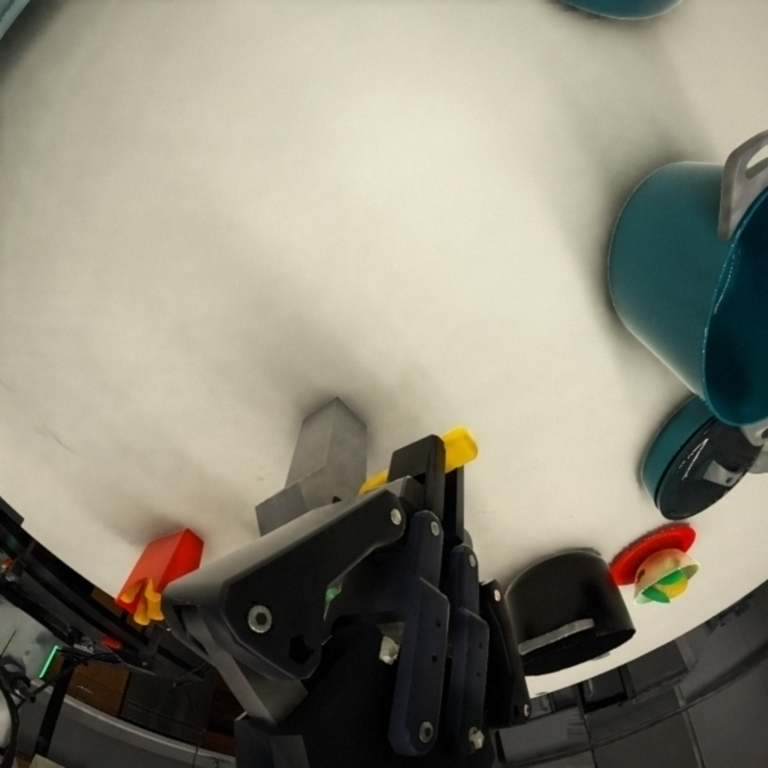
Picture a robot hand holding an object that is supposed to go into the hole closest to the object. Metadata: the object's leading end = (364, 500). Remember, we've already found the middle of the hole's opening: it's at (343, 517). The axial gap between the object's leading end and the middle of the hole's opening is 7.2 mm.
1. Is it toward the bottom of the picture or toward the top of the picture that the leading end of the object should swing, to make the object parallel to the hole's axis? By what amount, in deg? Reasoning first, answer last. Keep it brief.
Leading end at (364, 500)
50 mm back along its center line: (467, 441)
If it were straight, that would be at (468, 443)
The difference has a component of 2.2 px toward the top of the picture
At about 2.62 px/mm, that's 2.2 / 2.62 = 0.8 mm
Its rear end leans asin(0.8 / 50) = 1° that way, so its leading end points toward the bottom of the picture
=> 1° up
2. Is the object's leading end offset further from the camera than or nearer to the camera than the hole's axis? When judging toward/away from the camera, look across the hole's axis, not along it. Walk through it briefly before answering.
Leading end at (364, 500), hole at (343, 517)
Gap along the axis ≈ 7.2 mm
Pushed straight in, it lands at (351, 506)
Its miss has a component of 12.5 px further from the camera
Scale that way ≈ 1.25 px/mm
Offset = 12.5 / 1.25 = 10.0 mm
=> further
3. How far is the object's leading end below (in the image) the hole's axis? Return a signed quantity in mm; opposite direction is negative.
-2.5
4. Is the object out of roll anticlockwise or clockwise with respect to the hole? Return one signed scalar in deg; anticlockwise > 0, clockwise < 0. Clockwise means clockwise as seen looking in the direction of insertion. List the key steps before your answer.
Across its leading end, its midline runs from (357, 491) to (372, 508)
Matched to the hole, that would run from (357, 493) to (372, 506)
So it's rolled about 20° clockwise
=> -20
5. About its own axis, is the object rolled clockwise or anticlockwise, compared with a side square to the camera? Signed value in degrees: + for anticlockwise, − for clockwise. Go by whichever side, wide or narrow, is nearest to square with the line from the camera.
20
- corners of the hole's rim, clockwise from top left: (332, 492), (356, 511), (354, 542), (329, 524)
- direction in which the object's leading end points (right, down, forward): [-0.79, 0.54, 0.29]
